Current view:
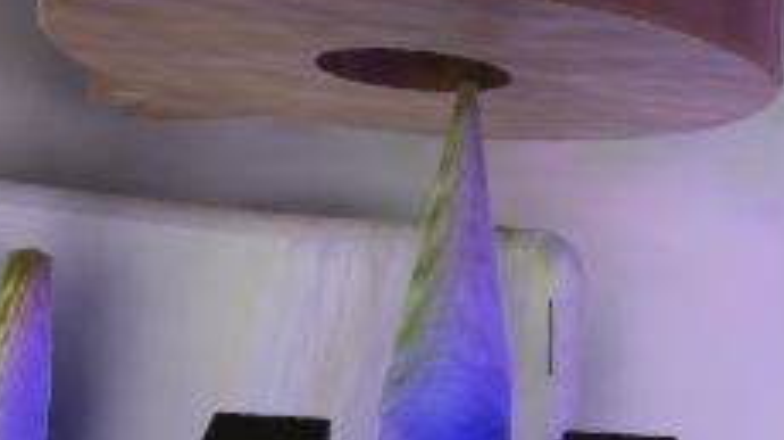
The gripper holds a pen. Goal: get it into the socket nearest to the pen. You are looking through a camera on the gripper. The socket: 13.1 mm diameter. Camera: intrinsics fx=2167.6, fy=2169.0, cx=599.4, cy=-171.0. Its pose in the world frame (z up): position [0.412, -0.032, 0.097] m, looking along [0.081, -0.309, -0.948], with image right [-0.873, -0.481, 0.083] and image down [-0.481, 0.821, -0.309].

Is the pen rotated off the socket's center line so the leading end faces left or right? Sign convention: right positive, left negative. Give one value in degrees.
-1
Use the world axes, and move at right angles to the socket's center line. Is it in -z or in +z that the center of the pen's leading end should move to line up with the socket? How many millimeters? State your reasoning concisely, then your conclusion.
Move right ≈ -3.7 mm, along [-0.91, -0.42, -0.01]
Move away from the camera ≈ 1.1 mm, along [0.01, 0.00, -1.00]
z: -3.7 × -0.01 + 1.1 × -1.0 = -1.1 mm
So: -z, 1.1 mm
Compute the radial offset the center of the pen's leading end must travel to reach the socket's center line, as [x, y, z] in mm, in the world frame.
[3.4, 1.6, -1.0]
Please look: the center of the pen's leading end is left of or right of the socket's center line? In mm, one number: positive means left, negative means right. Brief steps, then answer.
Leading end at x=468, y=86, socket at x=413, y=71
Gap along the axis ≈ 0.9 mm
Pushed straight in, it lands at x=469, y=72
Its miss has a component of 56.3 px right
Scale that way ≈ 15.03 px/mm
Offset = 56.3 / 15.03 = 3.7 mm
So: -3.7
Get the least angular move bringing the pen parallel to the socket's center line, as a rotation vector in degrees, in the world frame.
[-14, -7, -1]
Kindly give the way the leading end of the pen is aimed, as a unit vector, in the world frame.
[0.42, -0.87, -0.27]
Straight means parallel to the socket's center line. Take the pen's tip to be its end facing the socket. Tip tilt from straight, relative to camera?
16° away from the camera.
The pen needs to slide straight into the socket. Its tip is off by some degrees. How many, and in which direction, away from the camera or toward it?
16 degrees, away from the camera.
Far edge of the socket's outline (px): x=412, y=90
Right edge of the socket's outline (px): x=512, y=80
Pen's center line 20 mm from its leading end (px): x=448, y=379
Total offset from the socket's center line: 3.9 mm
